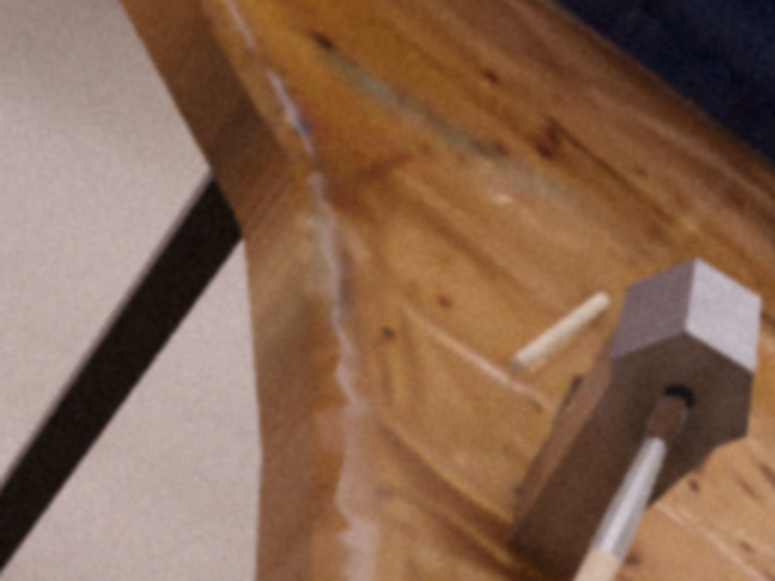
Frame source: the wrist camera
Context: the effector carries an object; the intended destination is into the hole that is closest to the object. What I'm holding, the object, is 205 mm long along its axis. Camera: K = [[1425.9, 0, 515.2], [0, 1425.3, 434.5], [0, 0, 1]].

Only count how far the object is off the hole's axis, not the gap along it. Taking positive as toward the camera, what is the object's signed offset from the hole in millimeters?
+2.4 mm
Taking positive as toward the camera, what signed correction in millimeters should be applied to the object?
-2.4 mm
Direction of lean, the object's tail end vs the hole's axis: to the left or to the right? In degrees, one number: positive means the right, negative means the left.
-9
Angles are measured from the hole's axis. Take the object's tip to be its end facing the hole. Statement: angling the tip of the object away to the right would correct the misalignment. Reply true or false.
false
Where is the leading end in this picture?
[678, 396]
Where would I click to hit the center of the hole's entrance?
[679, 398]
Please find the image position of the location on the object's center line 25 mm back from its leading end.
[645, 467]
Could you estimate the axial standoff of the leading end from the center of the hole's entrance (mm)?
2.7
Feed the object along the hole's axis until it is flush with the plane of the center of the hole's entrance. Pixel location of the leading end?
[679, 388]
